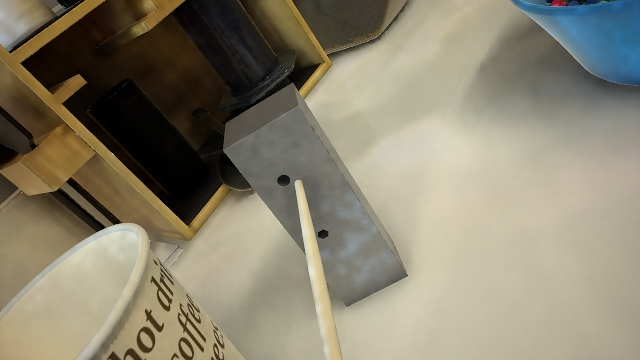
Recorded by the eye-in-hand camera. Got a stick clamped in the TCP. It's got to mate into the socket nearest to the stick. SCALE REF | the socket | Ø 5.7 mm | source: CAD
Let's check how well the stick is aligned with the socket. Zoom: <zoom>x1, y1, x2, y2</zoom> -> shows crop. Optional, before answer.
<zoom>250, 130, 350, 230</zoom>
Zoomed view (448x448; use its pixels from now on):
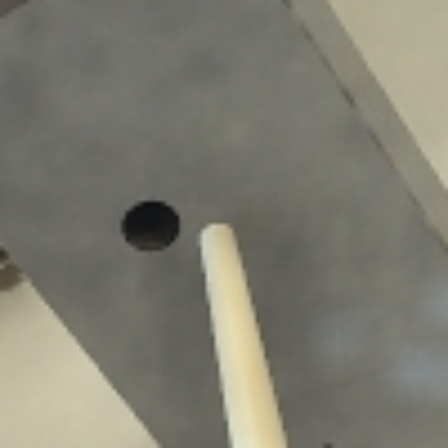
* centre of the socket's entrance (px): (151,226)
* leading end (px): (216,234)
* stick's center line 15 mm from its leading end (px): (237,336)
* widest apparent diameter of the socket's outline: 59 px
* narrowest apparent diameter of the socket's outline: 51 px
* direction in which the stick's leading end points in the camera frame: [-0.16, -0.61, 0.77]
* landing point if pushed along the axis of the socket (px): (215,227)
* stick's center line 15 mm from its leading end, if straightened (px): (231,318)

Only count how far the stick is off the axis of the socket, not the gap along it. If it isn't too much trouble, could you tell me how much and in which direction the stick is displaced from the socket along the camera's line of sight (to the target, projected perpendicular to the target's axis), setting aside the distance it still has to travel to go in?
1.2 mm away from the camera

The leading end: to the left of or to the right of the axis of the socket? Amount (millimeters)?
6.1 mm right

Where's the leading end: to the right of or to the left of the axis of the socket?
right

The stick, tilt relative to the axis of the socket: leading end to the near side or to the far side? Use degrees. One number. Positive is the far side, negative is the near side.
-8

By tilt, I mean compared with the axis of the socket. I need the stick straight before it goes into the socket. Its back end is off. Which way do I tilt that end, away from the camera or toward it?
Toward the camera.
